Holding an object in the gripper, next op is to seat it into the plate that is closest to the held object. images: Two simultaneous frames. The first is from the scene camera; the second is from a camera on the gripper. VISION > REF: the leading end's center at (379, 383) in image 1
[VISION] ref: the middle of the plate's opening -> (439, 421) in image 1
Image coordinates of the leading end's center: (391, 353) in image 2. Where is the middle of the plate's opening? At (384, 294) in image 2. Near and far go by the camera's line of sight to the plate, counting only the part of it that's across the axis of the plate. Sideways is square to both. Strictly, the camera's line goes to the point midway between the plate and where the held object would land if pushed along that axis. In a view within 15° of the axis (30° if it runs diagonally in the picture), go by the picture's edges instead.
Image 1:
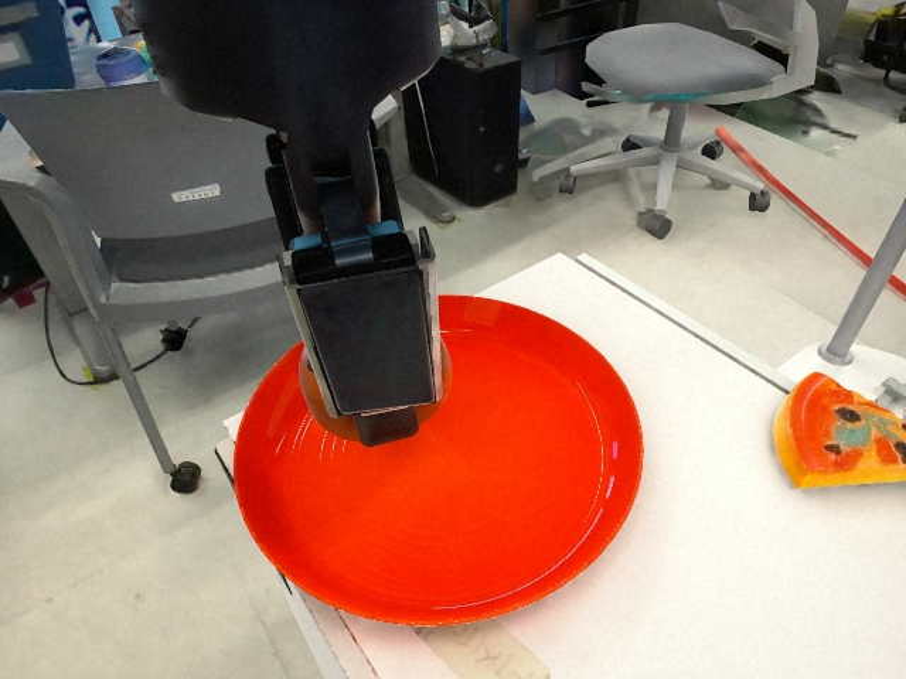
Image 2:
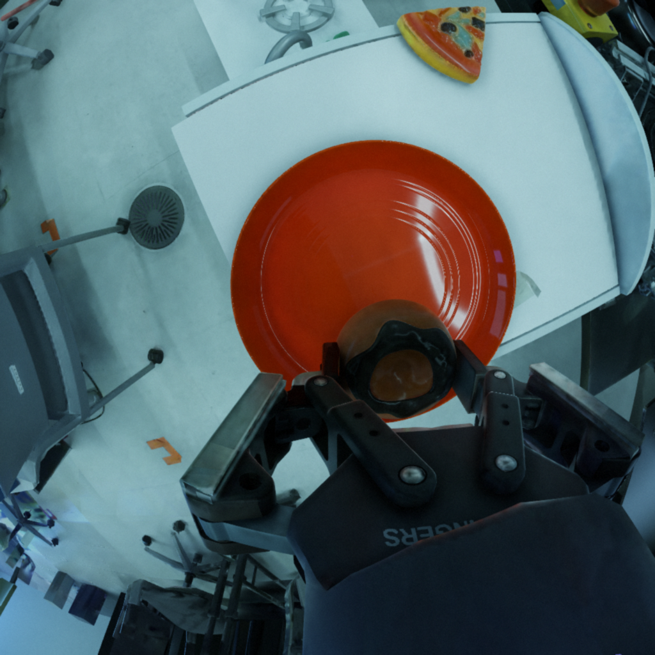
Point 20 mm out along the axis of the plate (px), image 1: (437, 392)
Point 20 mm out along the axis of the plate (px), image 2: (390, 302)
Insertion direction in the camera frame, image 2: [-0.01, -0.33, 0.94]
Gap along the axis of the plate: 32.0 mm
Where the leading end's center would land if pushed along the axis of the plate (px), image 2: (381, 332)
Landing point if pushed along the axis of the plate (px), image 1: (388, 432)
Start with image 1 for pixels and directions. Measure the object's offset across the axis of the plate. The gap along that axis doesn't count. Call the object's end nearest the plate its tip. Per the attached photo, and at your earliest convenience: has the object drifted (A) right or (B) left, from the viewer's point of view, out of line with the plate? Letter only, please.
B
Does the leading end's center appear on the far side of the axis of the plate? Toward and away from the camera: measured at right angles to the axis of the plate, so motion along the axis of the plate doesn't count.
No
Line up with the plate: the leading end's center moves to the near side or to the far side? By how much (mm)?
2.1 mm to the far side
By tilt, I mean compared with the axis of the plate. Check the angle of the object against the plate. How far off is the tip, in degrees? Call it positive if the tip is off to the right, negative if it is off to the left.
+5°
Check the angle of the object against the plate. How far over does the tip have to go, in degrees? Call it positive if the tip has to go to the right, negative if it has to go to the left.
-5°
